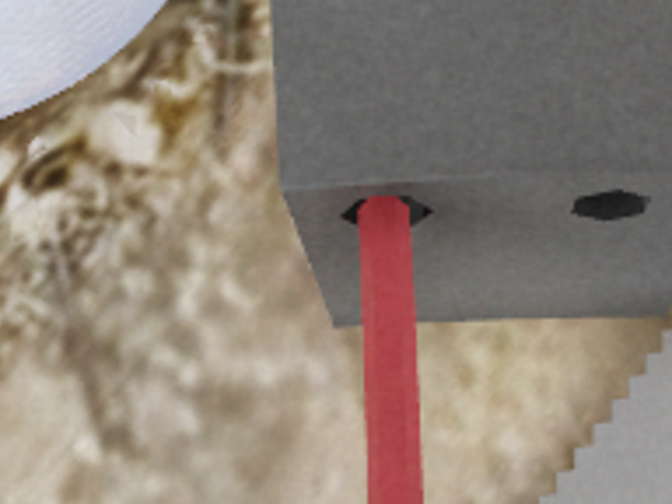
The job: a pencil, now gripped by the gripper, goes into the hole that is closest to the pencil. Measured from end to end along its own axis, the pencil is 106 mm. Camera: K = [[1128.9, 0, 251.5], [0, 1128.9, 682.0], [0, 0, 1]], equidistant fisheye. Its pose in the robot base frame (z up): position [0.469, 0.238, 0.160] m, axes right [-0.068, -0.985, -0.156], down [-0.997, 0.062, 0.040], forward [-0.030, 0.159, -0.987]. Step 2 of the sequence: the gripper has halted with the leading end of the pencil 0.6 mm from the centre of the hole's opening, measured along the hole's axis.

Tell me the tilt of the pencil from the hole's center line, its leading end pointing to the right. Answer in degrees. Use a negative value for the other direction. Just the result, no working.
+1
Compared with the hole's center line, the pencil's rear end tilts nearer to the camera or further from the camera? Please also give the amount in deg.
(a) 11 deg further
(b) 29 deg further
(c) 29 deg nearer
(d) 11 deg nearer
d
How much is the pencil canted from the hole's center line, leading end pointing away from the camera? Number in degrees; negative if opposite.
+11
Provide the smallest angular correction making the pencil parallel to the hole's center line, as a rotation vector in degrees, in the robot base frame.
[0, -11, 1]
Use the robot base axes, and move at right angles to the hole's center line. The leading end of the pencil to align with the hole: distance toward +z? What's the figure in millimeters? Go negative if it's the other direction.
-3.3
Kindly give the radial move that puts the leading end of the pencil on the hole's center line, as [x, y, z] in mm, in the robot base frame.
[0.0, -0.2, -3.3]
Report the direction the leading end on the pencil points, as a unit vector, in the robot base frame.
[0.98, -0.04, -0.19]
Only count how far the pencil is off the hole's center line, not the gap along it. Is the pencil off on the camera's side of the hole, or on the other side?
the camera's side
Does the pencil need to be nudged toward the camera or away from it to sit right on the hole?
Away from it
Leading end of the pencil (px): (383, 208)
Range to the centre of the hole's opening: 14.0 cm
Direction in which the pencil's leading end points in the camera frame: [0.00, -0.99, 0.15]
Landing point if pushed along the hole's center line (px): (383, 203)
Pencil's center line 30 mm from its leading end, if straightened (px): (398, 455)
